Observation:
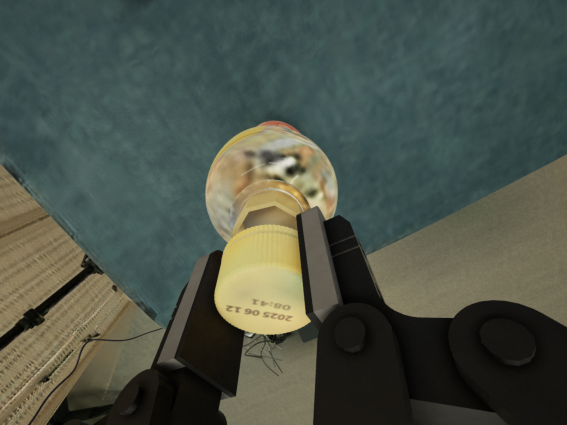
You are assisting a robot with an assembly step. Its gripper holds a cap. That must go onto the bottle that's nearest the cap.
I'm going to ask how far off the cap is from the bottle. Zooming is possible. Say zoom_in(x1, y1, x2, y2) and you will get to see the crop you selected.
zoom_in(190, 170, 360, 340)
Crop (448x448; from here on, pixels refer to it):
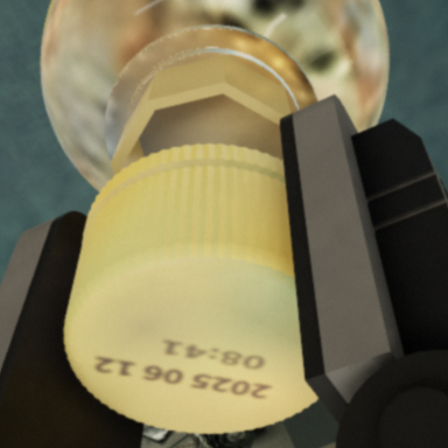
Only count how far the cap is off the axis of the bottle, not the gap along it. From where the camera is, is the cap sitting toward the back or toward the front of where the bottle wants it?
back
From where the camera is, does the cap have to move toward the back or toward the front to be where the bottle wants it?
front
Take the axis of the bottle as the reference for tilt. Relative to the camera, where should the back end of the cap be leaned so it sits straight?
Toward the camera
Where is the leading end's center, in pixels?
[211, 242]
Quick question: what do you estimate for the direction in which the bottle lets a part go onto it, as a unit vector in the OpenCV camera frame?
[-0.02, -0.34, 0.94]
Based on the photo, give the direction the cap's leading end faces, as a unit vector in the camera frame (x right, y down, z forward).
[-0.01, -0.56, 0.83]
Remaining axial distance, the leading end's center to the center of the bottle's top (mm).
6 mm
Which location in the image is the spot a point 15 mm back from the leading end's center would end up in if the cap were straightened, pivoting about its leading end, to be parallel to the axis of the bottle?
[208, 317]
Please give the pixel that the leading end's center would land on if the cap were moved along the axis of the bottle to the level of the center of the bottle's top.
[213, 219]
